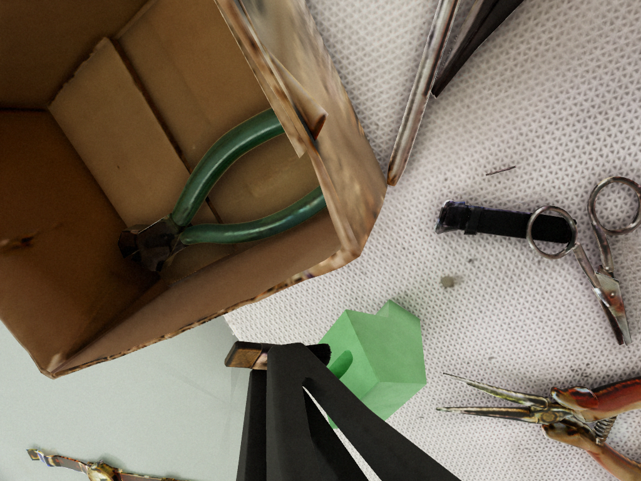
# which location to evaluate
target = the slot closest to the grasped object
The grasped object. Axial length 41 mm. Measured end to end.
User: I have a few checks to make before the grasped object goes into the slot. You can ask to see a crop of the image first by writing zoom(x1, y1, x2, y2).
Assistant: zoom(230, 200, 510, 480)
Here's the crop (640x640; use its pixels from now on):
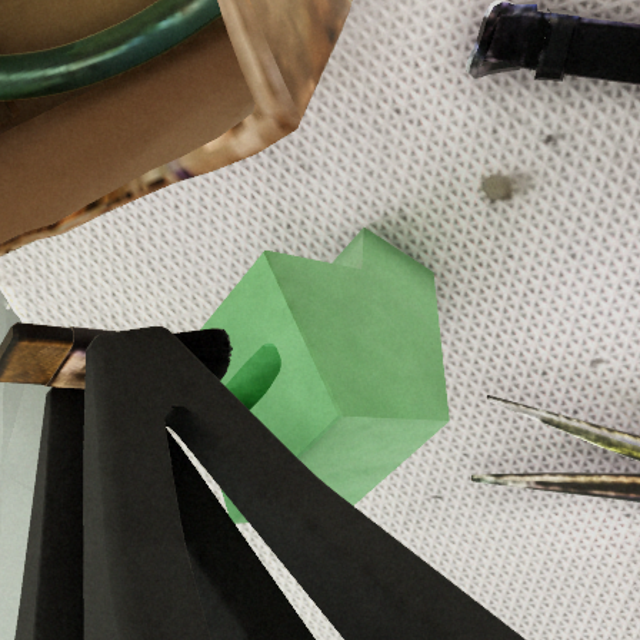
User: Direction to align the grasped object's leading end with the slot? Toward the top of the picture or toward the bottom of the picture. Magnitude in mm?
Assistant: Down, 2.6 mm
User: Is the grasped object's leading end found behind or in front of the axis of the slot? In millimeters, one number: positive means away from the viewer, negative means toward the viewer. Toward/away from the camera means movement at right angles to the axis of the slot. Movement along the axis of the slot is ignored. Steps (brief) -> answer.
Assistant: Leading end at [220, 370], slot at [247, 386]
Gap along the axis ≈ 14.9 mm
Pushed straight in, it lands at [282, 375]
Its miss has a component of 34.4 px toward the viewer
Scale that way ≈ 3.3 px/mm
Offset = 34.4 / 3.3 = 10.4 mm
Final answer: -10.4
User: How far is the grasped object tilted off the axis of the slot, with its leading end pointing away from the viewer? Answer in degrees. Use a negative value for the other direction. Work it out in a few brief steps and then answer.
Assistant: If it were straight, the grasped object would be seen about 53° from end-on
It's seen about 56° from end-on
Its tail end leans 56 - 53 = 3° away from the viewer, so its leading end points toward the viewer
Final answer: -3
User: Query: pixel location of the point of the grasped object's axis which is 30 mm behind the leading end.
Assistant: [65, 357]
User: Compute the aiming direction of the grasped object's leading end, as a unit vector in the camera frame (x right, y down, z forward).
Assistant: [0.84, 0.25, 0.49]
